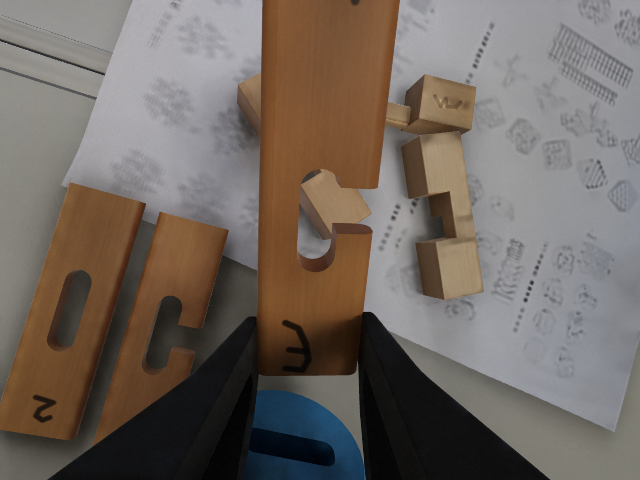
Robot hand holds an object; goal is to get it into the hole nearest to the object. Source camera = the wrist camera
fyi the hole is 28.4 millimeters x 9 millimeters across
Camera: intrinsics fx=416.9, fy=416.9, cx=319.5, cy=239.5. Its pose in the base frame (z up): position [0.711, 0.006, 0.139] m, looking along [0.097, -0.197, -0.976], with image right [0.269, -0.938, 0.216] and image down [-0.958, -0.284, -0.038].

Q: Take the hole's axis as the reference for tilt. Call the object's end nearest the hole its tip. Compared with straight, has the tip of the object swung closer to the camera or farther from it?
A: farther
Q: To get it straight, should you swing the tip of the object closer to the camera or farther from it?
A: closer
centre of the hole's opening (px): (290, 446)
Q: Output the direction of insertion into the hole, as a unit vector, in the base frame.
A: [-0.91, 0.00, -0.41]
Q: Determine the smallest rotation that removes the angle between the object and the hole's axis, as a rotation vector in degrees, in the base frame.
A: [6, -1, -14]
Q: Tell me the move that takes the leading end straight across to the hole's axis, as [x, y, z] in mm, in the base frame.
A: [-0.1, -4.8, 0.3]
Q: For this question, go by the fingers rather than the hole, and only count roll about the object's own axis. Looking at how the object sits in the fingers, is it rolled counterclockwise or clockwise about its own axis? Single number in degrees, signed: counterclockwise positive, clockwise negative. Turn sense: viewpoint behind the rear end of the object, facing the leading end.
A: 6
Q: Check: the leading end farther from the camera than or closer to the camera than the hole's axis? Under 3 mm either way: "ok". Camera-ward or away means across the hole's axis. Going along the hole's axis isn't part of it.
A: ok
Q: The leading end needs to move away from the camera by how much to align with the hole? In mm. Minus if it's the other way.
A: 1
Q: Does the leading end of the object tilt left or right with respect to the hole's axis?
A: right
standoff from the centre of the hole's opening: 29 mm
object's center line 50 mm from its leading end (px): (318, 189)
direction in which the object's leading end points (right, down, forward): [-0.07, 0.94, 0.34]
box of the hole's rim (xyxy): [244, 427, 335, 465]
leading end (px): (306, 365)
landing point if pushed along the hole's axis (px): (275, 442)
